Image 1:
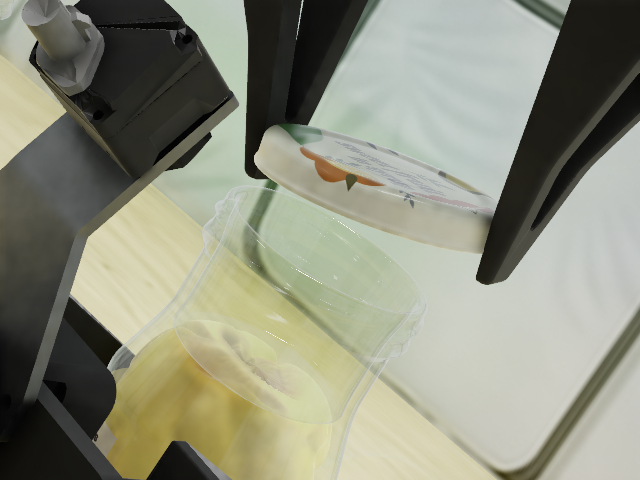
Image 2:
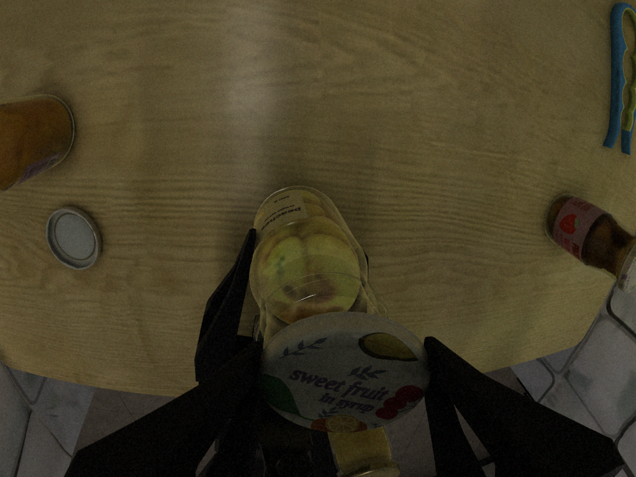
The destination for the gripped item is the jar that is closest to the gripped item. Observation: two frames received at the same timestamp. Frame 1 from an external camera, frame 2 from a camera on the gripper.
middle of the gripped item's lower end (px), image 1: (375, 203)
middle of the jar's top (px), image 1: (330, 247)
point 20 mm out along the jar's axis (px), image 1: (374, 176)
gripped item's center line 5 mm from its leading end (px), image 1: (383, 182)
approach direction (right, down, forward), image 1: [-0.50, 0.82, 0.29]
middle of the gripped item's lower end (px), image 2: (344, 374)
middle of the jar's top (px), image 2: (326, 347)
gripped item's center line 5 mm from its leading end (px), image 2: (344, 385)
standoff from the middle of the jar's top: 0.015 m
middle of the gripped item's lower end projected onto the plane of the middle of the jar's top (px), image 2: (335, 345)
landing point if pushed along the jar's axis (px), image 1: (342, 256)
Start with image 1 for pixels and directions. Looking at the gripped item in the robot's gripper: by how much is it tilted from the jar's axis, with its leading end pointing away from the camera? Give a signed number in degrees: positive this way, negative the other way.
-4
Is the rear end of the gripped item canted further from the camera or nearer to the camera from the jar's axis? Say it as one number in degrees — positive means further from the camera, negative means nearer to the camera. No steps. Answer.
+4
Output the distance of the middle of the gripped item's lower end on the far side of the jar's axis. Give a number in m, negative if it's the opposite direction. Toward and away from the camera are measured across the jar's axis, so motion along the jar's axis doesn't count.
-0.001
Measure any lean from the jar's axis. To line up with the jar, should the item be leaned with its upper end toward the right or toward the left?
Its upper end should be leaned toward the right.
